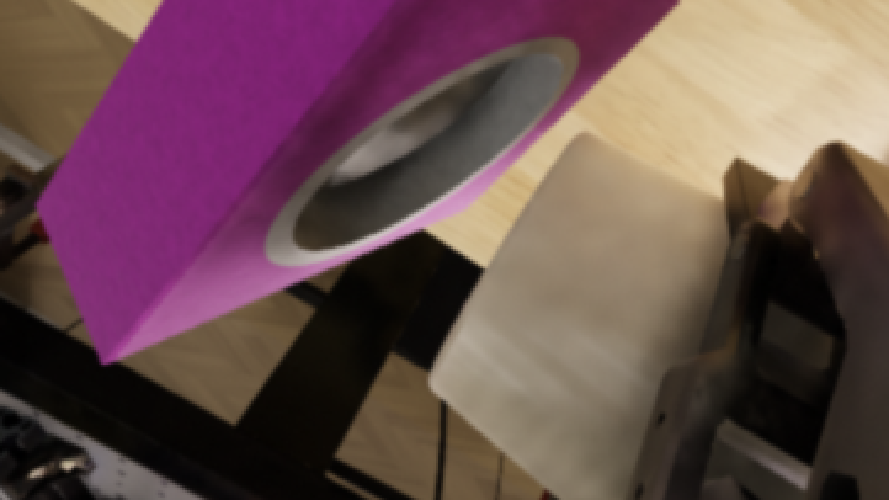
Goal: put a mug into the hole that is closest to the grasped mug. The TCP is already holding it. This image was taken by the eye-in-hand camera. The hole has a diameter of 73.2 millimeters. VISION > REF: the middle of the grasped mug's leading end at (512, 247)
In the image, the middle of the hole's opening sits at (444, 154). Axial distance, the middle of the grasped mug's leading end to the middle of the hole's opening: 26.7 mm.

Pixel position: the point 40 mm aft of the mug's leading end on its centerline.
(652, 337)
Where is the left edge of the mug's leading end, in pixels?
(428, 383)
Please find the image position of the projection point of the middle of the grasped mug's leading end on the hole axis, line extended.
(507, 245)
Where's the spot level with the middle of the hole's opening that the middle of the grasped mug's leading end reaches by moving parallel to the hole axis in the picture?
(453, 162)
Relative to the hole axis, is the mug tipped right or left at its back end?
Right
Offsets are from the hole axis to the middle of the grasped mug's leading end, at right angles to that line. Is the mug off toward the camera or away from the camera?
away from the camera
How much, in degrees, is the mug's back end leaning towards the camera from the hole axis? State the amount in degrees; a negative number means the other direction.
-0.8
